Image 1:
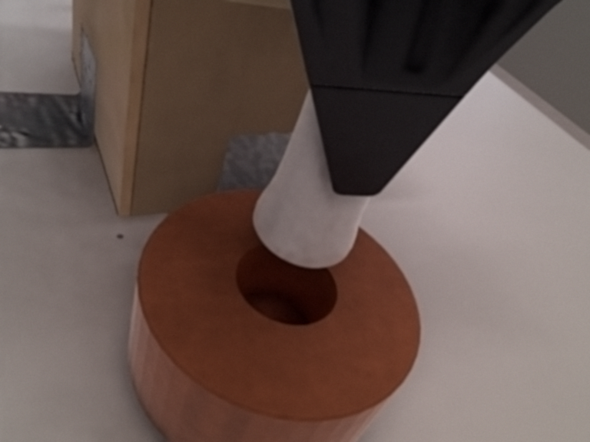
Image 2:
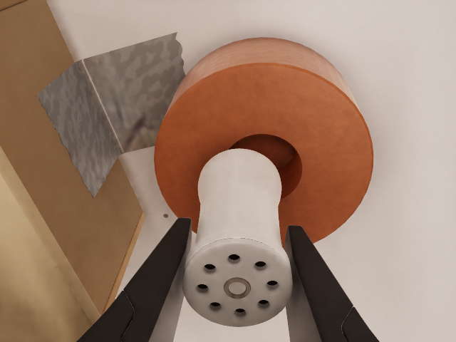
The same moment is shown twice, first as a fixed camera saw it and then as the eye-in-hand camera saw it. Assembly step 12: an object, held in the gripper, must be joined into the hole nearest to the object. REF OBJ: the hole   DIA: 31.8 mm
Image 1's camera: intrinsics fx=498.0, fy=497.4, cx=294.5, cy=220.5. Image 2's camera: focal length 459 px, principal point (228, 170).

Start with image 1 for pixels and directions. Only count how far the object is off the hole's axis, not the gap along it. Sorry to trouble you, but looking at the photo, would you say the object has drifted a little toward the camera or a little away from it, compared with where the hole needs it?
away

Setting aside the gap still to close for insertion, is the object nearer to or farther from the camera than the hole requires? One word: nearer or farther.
farther

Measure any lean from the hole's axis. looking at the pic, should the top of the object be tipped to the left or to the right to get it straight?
left

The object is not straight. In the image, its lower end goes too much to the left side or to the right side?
left
